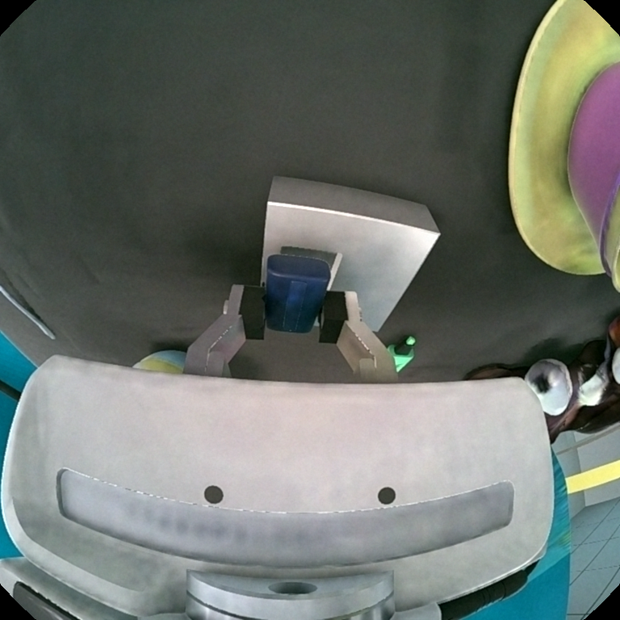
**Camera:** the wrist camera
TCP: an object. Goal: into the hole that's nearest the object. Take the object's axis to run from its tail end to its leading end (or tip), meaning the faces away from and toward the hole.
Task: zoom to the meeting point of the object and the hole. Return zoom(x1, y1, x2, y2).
zoom(210, 180, 370, 340)
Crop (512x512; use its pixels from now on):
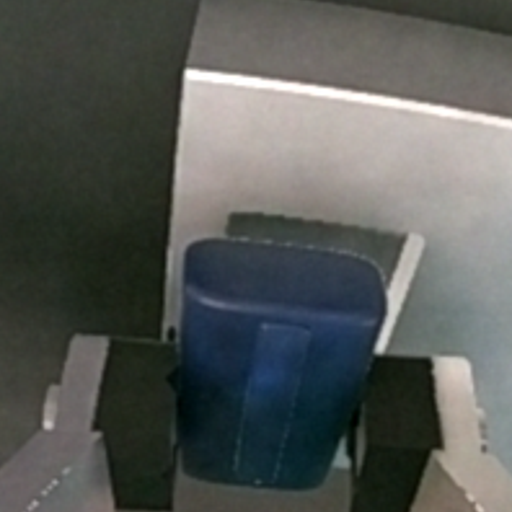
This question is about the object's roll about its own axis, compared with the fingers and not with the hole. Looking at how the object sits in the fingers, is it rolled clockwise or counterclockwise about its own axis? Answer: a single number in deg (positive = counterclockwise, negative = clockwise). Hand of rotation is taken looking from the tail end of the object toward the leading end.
-3
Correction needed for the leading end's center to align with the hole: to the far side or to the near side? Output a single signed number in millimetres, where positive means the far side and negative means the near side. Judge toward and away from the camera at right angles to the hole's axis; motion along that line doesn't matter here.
3.4
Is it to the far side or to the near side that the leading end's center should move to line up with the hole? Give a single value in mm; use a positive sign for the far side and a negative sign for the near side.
3.4
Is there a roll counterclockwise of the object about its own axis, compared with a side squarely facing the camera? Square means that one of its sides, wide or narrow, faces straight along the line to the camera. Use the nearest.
no
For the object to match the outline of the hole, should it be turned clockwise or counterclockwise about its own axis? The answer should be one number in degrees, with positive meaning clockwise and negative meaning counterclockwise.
1
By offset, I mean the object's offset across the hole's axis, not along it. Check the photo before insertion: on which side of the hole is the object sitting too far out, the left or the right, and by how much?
The left, 5.2 mm
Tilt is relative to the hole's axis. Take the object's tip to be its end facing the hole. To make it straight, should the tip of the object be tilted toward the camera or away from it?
The tip should be tilted 2° toward the camera.
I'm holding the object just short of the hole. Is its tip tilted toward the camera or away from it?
Away from the camera.
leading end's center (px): (267, 341)
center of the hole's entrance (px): (304, 322)
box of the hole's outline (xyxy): [203, 209, 427, 411]
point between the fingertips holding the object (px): (268, 374)
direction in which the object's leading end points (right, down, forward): [0.00, -0.78, 0.63]
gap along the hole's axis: 6.9 mm
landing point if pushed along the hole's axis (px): (269, 304)
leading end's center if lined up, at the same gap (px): (303, 358)
